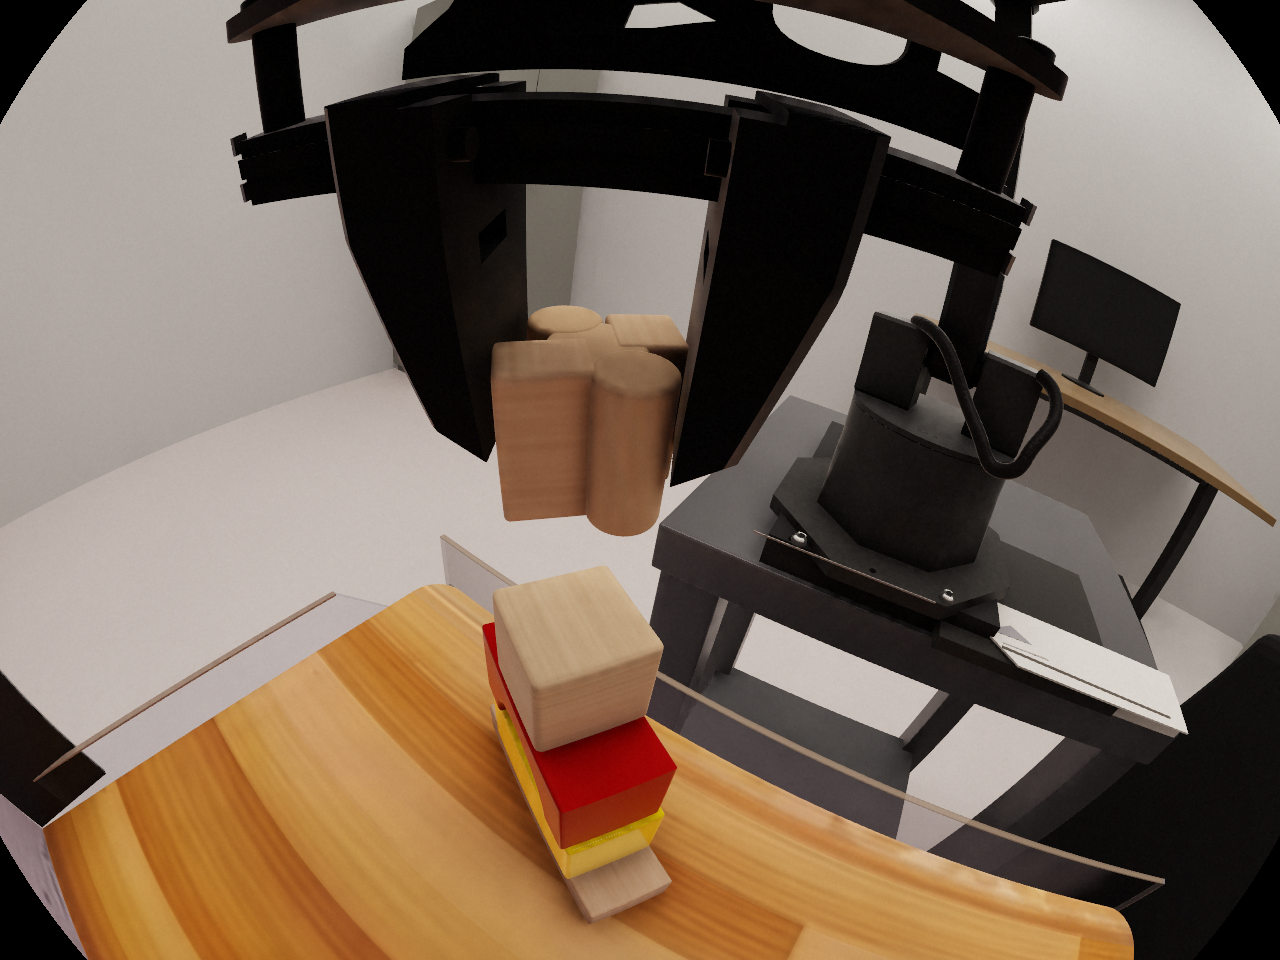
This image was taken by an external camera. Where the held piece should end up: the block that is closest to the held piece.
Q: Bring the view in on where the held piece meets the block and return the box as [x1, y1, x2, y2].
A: [300, 120, 930, 750]
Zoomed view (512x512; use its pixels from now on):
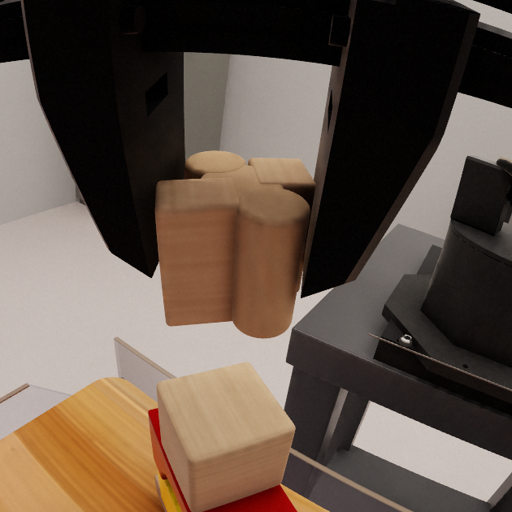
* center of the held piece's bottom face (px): [233, 290]
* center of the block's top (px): [223, 403]
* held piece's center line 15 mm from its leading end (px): [236, 230]
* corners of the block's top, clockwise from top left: [155, 379], [249, 358], [298, 426], [190, 459]
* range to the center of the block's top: 11.0 cm
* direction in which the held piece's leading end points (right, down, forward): [-0.10, 0.76, 0.65]
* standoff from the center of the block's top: 34.4 mm
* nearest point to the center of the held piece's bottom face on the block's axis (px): [233, 290]
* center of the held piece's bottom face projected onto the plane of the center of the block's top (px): [223, 402]
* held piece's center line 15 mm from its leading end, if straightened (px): [240, 225]

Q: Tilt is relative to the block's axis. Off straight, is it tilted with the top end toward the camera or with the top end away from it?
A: Top toward

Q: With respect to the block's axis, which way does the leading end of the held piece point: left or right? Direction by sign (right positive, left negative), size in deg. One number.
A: 3

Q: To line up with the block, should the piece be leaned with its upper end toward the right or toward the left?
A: Its upper end should be leaned toward the right.
